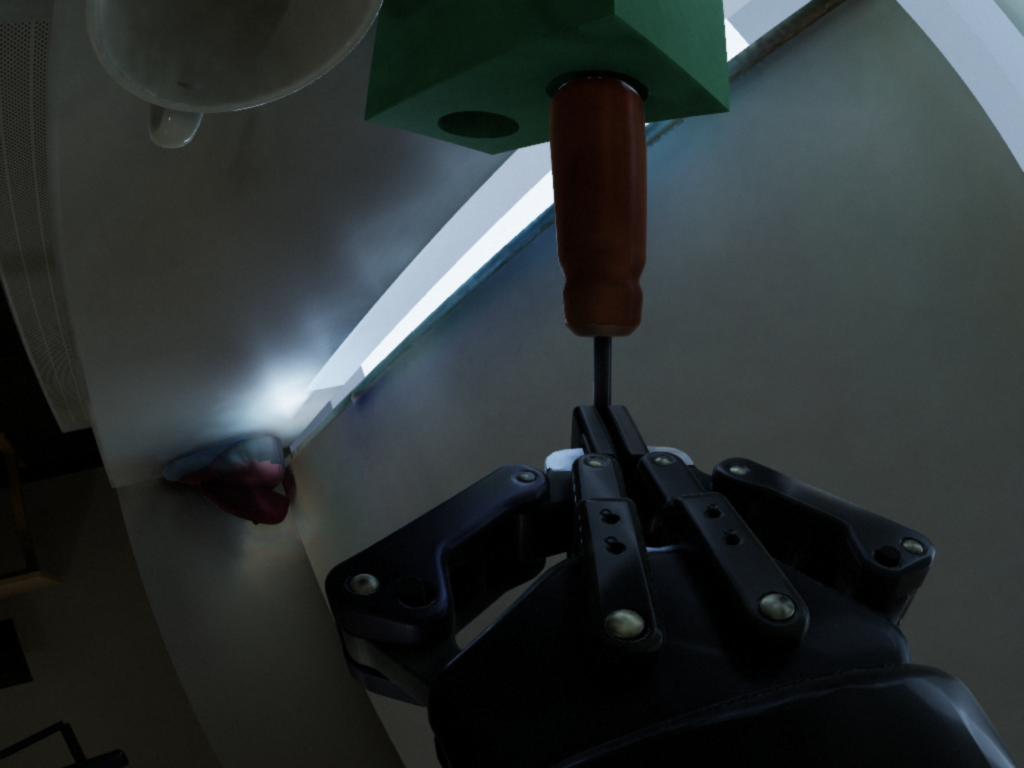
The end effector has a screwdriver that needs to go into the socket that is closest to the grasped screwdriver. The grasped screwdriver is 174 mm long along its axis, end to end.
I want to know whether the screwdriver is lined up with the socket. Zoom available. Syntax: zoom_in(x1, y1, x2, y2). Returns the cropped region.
zoom_in(350, 0, 830, 480)
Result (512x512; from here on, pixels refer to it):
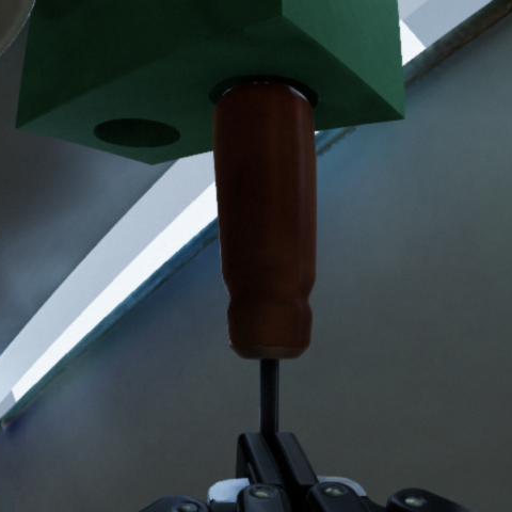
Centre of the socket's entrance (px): (263, 98)
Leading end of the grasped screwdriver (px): (262, 102)
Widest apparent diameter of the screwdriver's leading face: 92 px
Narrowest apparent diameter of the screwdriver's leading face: 42 px
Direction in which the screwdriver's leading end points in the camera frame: [0.00, -1.00, -0.04]
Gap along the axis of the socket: 4.0 mm
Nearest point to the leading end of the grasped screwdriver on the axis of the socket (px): (263, 108)
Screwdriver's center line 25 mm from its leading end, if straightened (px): (260, 171)
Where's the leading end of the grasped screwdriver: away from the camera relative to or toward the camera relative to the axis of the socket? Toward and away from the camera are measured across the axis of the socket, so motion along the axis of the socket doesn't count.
Toward
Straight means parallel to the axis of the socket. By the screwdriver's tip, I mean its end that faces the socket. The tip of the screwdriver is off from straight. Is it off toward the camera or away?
away
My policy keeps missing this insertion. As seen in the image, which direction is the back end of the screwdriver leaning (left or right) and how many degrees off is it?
Right, 4 degrees
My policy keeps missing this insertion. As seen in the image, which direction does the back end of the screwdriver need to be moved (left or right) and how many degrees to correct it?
Left, 4 degrees
